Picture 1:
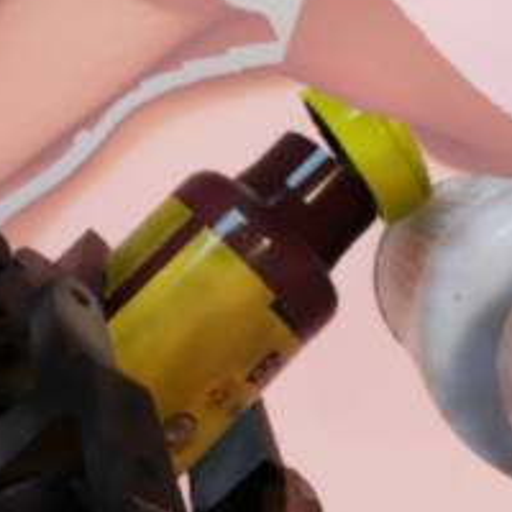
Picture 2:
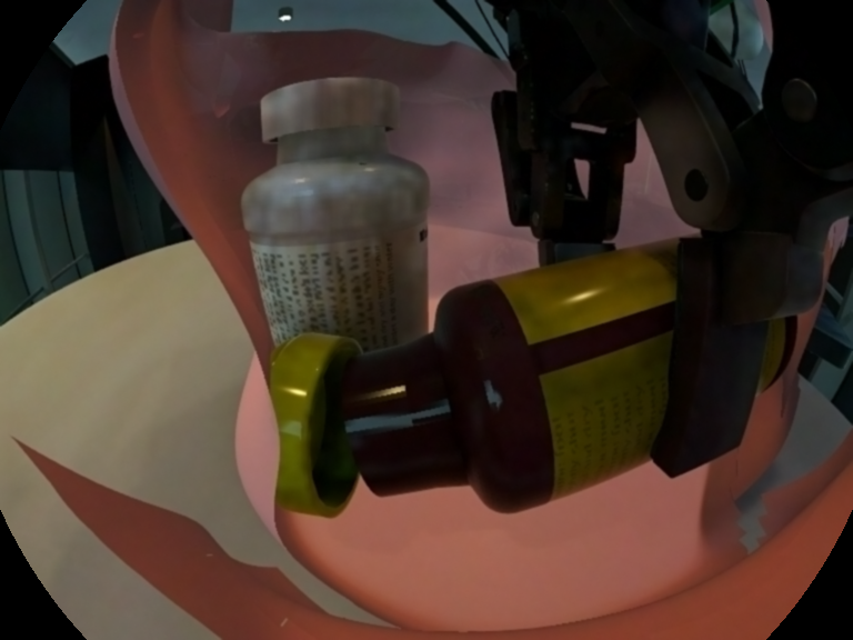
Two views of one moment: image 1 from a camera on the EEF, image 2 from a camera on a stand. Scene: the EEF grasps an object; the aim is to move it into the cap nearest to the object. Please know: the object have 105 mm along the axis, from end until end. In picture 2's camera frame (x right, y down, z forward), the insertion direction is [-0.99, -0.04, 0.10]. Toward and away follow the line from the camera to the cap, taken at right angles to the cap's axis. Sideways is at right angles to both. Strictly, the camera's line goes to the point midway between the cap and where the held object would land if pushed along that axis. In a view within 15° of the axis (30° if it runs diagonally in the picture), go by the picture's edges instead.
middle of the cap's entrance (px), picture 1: (343, 159)
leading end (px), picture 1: (329, 177)
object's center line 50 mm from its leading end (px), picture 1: (184, 323)
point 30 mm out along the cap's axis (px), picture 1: (242, 226)
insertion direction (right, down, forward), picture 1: [0.83, -0.55, -0.10]
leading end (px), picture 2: (370, 426)
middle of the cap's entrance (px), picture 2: (345, 428)
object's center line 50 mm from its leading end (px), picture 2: (591, 368)
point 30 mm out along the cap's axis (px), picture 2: (487, 440)
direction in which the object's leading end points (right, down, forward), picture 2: [-0.97, 0.24, 0.04]
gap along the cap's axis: 5.3 mm
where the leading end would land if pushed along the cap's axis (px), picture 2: (347, 423)
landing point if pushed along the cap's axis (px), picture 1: (347, 165)
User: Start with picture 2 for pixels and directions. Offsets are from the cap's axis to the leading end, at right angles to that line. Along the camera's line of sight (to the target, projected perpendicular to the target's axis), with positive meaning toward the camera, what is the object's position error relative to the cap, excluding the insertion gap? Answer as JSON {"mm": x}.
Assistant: {"mm": -1.2}
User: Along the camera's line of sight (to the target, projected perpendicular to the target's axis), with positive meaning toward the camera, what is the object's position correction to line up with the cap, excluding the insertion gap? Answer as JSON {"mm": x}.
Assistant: {"mm": 1.2}
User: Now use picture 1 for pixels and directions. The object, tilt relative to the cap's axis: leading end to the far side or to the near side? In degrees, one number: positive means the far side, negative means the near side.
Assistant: 13
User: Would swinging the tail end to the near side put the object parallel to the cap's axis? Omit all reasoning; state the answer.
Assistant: no
